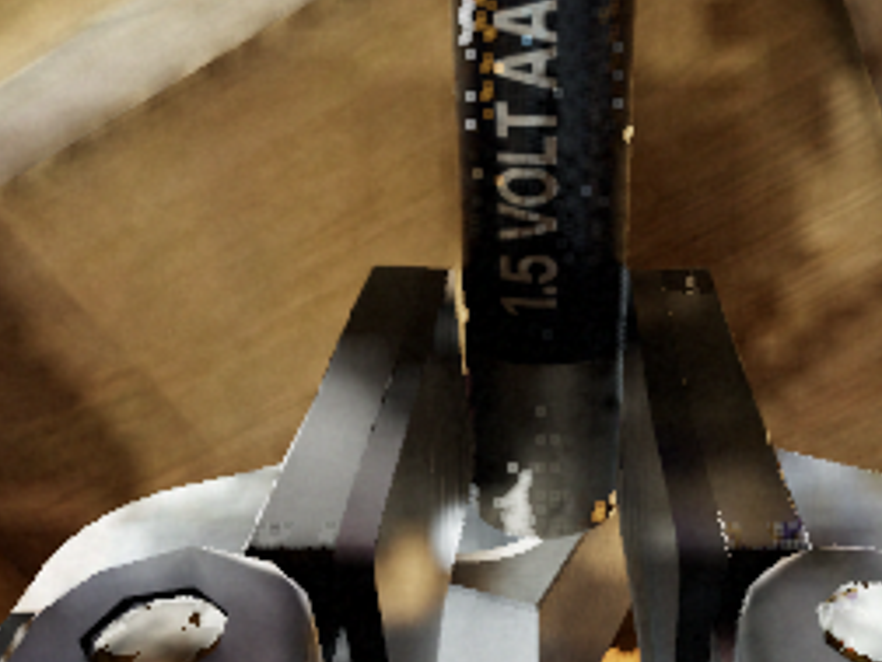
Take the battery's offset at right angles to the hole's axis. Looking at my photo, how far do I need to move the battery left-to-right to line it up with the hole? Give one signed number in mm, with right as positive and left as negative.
-7 mm

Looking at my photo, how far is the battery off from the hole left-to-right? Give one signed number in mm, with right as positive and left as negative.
+7 mm

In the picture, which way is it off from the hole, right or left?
right

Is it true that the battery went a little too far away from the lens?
No

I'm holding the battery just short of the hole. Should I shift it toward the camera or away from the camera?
I should shift it away from the camera.
